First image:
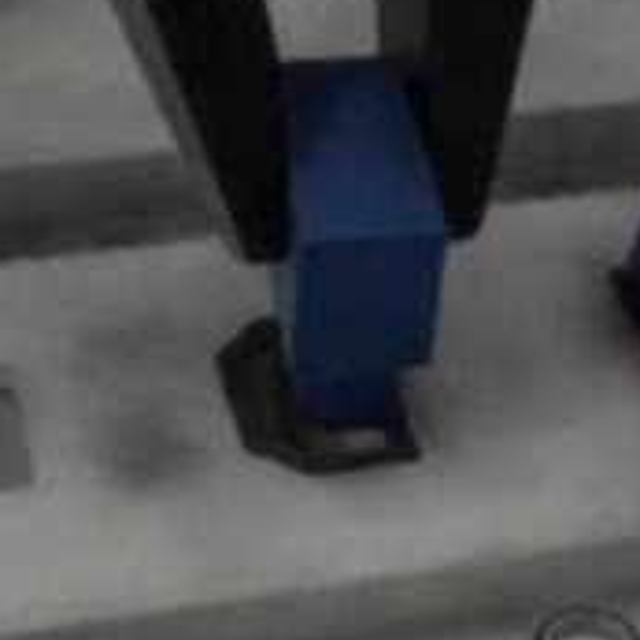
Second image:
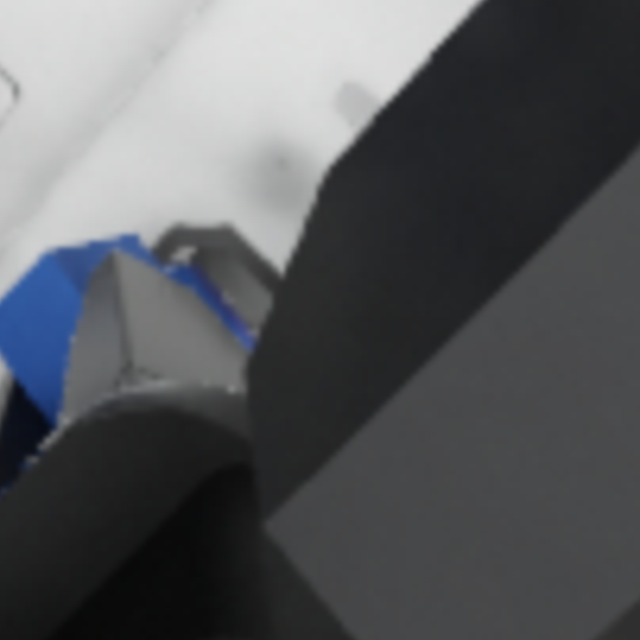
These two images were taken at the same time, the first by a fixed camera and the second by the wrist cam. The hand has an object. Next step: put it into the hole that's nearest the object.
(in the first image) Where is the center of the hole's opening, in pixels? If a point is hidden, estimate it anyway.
x=311, y=390
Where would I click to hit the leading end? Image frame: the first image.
x=332, y=360
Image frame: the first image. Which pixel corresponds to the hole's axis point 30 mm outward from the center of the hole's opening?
x=314, y=107
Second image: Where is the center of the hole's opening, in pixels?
x=234, y=314
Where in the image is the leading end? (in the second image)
x=209, y=330
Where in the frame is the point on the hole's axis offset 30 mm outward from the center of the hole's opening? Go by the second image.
x=122, y=400
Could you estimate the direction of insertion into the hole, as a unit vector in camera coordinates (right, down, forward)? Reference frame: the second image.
[0.37, -0.22, 0.90]
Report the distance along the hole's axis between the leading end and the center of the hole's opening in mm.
3.5 mm
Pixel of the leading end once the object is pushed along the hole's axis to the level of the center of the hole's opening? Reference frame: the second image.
x=221, y=321
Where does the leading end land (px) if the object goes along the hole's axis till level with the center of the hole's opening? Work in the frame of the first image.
x=331, y=391
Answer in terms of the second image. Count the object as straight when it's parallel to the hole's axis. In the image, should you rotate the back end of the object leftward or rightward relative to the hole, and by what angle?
Rightward, 8.5°
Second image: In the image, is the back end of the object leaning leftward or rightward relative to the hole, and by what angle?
Leftward, 8.5°
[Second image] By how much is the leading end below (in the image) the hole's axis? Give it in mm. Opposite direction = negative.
1.0
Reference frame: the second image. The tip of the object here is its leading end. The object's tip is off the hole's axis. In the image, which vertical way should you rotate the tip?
Up
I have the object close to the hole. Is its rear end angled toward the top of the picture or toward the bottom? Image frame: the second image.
Top
